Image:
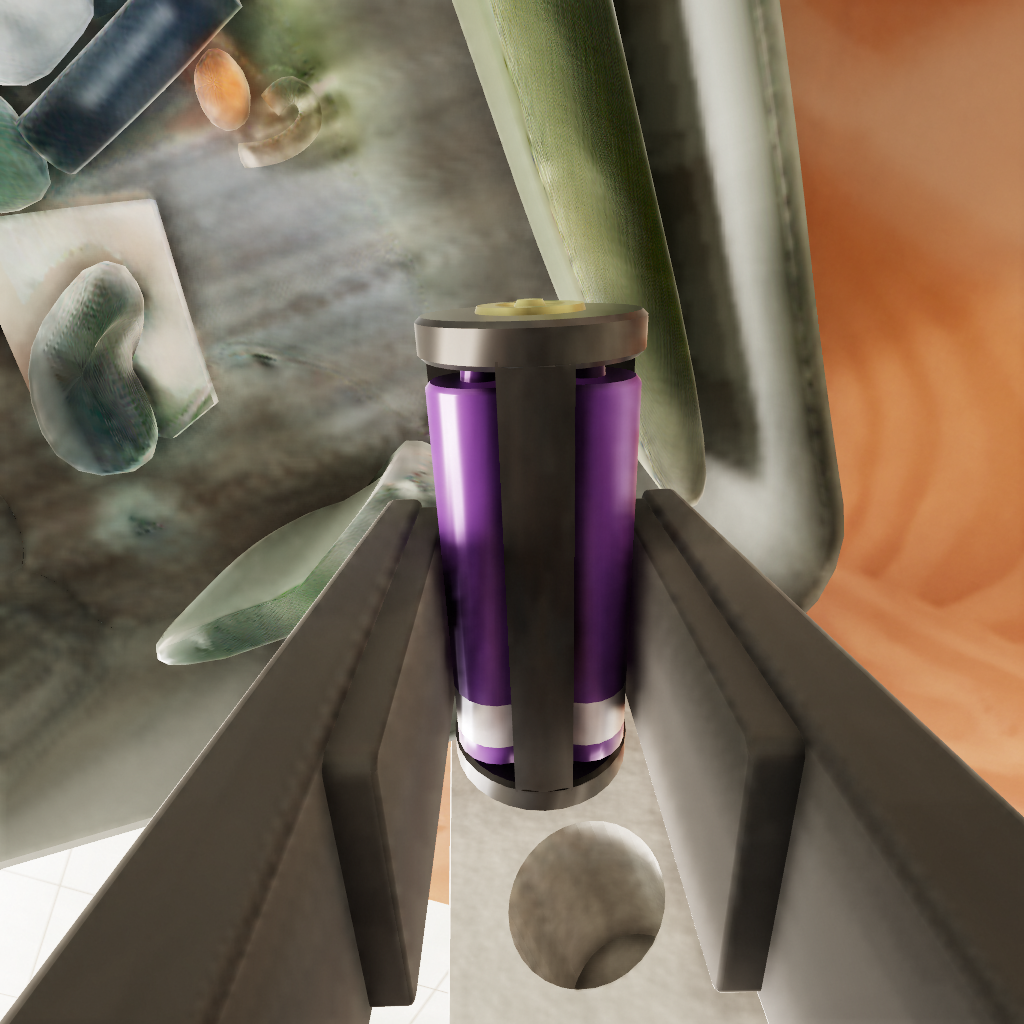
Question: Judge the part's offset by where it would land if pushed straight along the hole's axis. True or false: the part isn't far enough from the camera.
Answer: True

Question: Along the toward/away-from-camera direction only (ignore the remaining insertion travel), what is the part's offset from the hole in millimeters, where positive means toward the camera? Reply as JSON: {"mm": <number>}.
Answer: {"mm": 1.6}

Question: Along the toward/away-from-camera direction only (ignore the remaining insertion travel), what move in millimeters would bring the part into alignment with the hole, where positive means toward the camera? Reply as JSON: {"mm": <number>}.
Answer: {"mm": -1.6}

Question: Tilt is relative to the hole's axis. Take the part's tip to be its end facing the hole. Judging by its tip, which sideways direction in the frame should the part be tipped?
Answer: Right

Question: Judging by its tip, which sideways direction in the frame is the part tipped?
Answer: Left

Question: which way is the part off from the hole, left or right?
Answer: right

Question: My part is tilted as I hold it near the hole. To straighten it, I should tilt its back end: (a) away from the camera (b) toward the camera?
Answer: a

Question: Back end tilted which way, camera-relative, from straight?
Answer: Toward the camera.

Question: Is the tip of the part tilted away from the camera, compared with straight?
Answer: Yes
